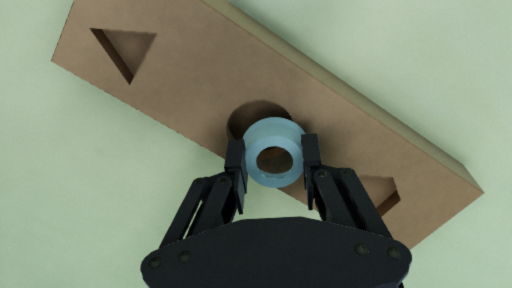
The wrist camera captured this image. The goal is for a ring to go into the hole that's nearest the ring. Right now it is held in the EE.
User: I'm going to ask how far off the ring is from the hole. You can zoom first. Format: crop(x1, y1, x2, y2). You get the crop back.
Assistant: crop(180, 40, 370, 230)
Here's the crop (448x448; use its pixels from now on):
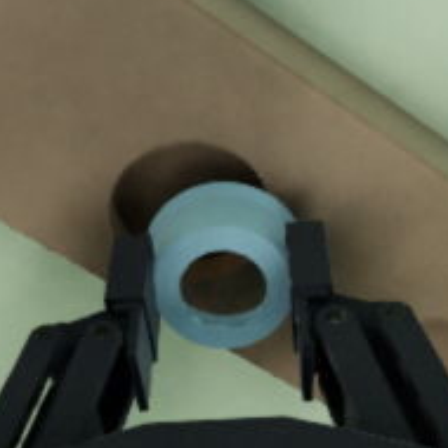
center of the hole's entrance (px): (189, 215)
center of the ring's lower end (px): (224, 255)
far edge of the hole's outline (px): (188, 282)
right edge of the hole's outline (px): (270, 217)
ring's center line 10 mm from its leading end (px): (223, 276)
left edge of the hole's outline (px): (109, 213)
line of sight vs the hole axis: 30°
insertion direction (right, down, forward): [0.04, -0.52, 0.85]
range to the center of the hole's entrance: 19.8 cm
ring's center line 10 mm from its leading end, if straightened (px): (224, 280)
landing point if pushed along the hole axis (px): (224, 239)

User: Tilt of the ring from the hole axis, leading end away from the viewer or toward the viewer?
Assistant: away

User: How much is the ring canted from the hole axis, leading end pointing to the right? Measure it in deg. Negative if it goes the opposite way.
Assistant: 1

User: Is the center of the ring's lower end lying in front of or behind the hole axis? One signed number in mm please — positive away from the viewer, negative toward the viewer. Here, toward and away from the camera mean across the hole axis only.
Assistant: 6.2

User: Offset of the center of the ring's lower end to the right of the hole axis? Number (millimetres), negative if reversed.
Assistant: 8.0
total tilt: 5°
